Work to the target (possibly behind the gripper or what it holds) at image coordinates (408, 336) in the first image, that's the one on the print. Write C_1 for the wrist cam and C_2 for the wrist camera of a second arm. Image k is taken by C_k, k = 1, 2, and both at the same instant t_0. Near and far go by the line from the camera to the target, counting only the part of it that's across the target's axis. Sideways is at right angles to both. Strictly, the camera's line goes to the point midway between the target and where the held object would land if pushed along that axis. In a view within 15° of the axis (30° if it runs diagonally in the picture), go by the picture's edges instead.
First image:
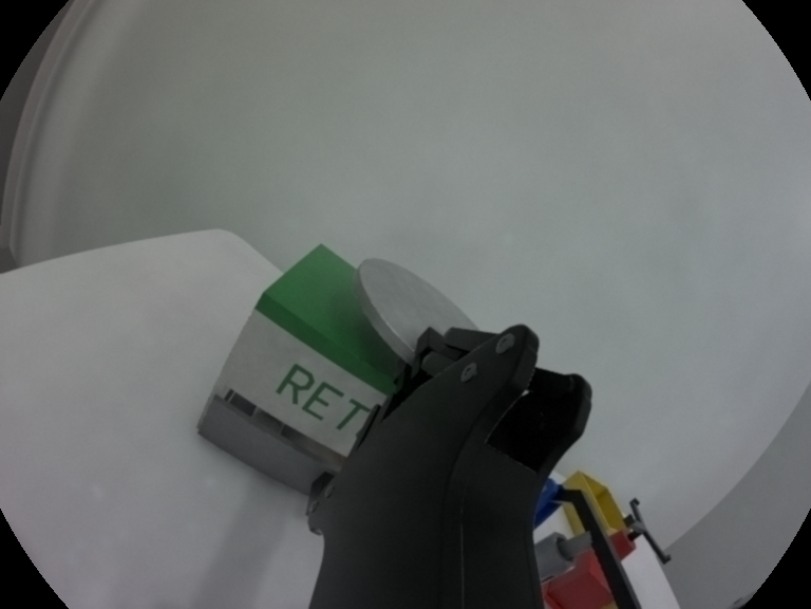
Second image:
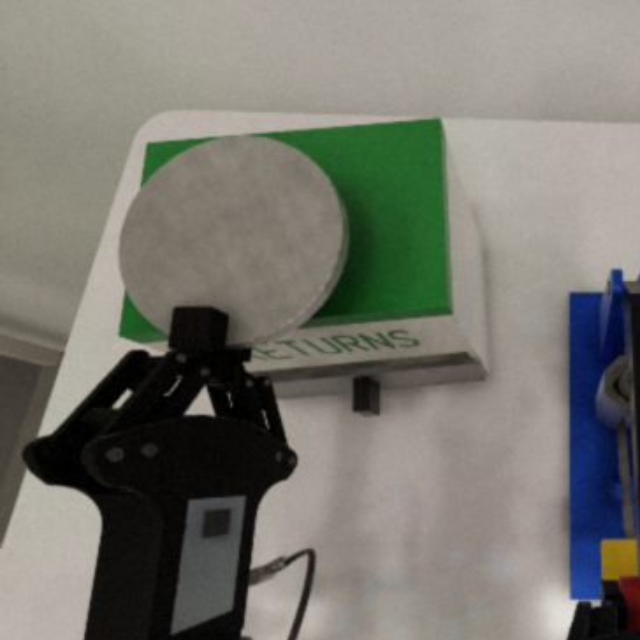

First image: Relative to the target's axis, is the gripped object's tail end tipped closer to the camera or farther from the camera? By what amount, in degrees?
4° closer
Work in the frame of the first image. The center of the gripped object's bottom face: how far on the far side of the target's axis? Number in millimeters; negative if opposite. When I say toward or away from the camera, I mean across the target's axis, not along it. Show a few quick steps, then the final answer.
The first image: leading end at (433, 328), target at (408, 336)
The second image: leading end at (241, 244), target at (289, 219)
Let g be the gap along the axis, d the offset away from the first image's camera, and s the offset to the right in the first image
s ≈ 8.2 mm
In the first image it looks 12.4 mm out along the axis: 0.95 g + 0.33 d - 0.01 s = 12.4
In the second image it looks -24.3 mm across the axis (right is positive): 0.87 d + 0.49 s = -24.3
Solving: g = 24.4 mm, d = -32.5 mm
Final answer: -32.5
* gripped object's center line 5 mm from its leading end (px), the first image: (439, 322)
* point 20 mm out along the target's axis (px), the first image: (427, 314)
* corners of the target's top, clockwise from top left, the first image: (262, 291), (320, 242), (476, 356), (520, 452)
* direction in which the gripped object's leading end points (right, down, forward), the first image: [-0.61, 0.72, 0.33]
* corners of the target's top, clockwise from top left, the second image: (145, 141), (440, 116), (448, 306), (116, 336)
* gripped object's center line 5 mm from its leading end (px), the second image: (231, 237)
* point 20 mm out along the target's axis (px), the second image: (261, 191)
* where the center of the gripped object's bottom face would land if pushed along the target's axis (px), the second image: (279, 274)
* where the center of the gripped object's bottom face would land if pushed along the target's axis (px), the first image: (405, 359)
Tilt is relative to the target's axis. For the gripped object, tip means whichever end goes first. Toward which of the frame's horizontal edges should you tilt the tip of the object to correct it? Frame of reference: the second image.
Toward the bottom edge
